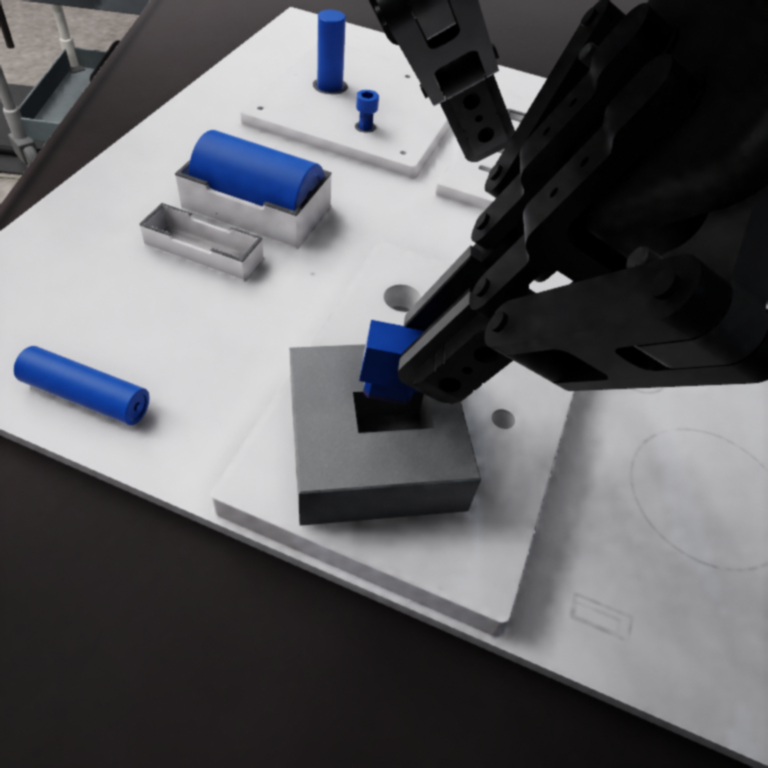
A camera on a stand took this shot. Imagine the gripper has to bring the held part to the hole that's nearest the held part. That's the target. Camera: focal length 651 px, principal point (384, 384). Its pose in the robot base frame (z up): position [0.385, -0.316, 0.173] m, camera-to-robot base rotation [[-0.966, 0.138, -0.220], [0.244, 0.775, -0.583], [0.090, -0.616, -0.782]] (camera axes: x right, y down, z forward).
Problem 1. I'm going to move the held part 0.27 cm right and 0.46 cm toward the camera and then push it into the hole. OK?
No. Swing the held part's back end 4 deg left and 3 deg toward the camera, pivoting on its bottom. Twist it 14 deg counterclockwise, as seen from its back end. Then make that move, and push it straight in.
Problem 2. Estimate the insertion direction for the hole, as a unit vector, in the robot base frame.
[0.00, 0.00, -1.00]
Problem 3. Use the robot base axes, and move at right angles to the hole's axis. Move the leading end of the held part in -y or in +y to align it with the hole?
+y
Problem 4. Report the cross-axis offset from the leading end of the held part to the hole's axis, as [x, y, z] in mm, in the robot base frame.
[-0.8, 5.3, 0.0]
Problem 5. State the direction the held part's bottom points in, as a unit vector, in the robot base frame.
[0.09, 0.02, -1.00]
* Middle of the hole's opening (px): (392, 409)
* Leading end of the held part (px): (387, 392)
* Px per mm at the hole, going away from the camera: 2.4
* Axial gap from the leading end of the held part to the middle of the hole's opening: 0.30 cm
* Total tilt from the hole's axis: 5 deg
